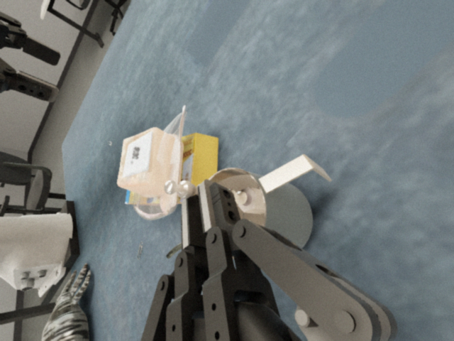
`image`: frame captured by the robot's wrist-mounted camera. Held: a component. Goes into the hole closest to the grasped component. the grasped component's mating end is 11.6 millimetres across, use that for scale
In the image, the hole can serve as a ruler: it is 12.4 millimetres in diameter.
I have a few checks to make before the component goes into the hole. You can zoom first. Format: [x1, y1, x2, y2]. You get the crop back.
[190, 140, 290, 240]
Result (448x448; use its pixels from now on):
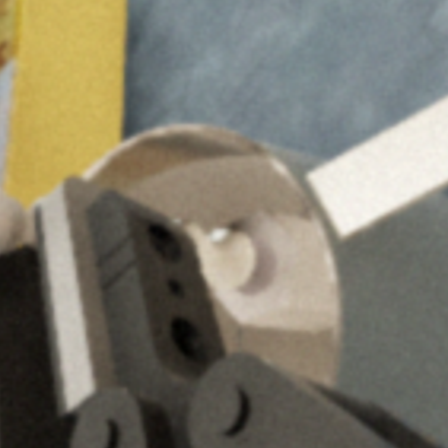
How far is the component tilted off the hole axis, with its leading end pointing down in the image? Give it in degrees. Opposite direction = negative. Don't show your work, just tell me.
-1
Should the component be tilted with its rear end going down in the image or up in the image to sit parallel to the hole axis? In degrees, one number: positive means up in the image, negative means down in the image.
1
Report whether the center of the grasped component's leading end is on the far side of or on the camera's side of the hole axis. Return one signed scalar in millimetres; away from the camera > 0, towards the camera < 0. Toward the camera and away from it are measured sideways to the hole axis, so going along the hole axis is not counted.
-4
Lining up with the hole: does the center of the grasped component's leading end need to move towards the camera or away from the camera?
away
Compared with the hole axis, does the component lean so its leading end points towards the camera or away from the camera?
away
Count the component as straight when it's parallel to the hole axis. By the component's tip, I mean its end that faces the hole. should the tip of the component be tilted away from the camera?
no
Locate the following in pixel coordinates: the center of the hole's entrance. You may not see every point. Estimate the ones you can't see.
[251, 265]
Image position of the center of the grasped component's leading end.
[232, 259]
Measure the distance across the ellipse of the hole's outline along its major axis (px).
60 px
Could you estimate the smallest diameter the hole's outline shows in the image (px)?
49 px
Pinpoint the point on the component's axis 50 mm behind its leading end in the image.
[55, 232]
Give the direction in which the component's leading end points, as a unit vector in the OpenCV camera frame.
[0.61, 0.18, 0.77]
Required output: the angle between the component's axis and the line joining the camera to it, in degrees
34°
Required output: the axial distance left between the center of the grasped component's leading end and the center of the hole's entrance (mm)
13 mm
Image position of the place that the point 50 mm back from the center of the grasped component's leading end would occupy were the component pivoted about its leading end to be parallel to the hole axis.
[49, 224]
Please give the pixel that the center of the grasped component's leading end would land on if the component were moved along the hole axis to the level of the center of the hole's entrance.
[267, 266]
